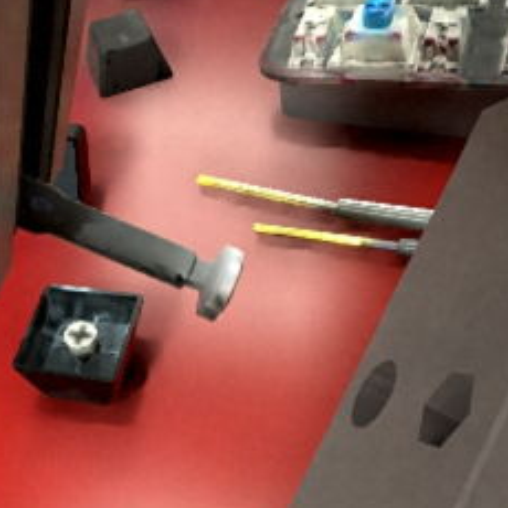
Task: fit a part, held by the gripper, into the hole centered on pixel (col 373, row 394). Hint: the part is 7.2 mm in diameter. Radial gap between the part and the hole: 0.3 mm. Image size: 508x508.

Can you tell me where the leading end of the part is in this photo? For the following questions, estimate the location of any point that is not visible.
(231, 288)
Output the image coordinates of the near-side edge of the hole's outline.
(387, 402)
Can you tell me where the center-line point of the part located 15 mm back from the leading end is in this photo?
(81, 225)
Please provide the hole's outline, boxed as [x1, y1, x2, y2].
[351, 359, 396, 428]
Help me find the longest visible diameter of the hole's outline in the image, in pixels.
77
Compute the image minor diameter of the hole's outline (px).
30
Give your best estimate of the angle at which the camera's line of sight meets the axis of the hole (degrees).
67
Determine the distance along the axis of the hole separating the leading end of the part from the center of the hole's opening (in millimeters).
19
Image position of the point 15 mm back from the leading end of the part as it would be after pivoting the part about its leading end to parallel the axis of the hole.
(87, 212)
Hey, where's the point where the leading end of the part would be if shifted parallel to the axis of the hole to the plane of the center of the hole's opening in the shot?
(406, 380)
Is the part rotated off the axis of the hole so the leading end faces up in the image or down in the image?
up
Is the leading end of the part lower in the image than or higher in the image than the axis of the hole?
higher
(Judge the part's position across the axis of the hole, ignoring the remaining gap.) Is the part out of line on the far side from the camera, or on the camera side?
On the camera side, 5 mm.
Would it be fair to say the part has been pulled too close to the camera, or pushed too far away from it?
pulled
